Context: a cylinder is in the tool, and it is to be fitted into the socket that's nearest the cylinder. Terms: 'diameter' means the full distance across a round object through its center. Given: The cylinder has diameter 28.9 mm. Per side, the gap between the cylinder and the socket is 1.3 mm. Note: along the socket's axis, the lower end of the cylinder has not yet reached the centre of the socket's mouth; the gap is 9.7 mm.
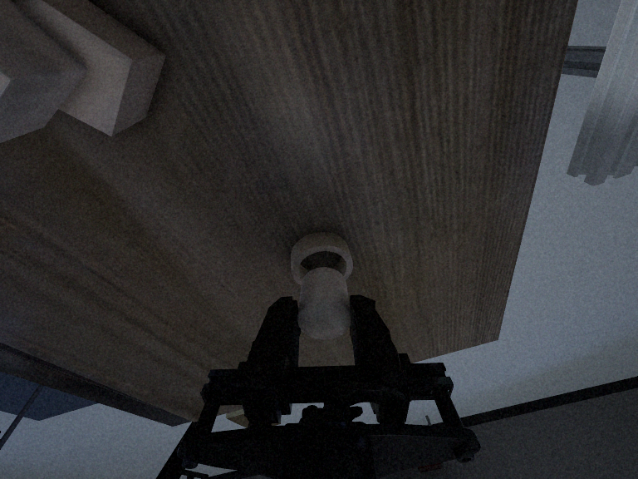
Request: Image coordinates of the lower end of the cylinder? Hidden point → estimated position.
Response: (323, 286)
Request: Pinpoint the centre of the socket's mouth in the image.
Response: (322, 270)
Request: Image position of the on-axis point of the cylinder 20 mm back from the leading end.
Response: (324, 307)
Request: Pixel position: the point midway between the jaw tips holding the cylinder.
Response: (324, 309)
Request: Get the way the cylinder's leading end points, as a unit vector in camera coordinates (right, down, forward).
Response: [0.01, -0.45, 0.89]
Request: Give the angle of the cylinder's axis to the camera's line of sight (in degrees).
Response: 37
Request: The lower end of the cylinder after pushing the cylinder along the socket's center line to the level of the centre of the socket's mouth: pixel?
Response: (322, 274)
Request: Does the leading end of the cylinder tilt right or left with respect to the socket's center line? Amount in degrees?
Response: 5 degrees right
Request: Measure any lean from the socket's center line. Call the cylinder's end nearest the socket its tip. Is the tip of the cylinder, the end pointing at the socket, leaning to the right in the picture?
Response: Yes
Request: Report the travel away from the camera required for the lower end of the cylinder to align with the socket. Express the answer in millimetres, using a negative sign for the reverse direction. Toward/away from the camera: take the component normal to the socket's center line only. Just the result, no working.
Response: -5
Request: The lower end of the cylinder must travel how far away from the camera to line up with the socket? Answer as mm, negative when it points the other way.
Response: -5
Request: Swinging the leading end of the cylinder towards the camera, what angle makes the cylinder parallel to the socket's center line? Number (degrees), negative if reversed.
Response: 13
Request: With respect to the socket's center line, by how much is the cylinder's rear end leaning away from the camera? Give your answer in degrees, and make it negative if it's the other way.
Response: -13
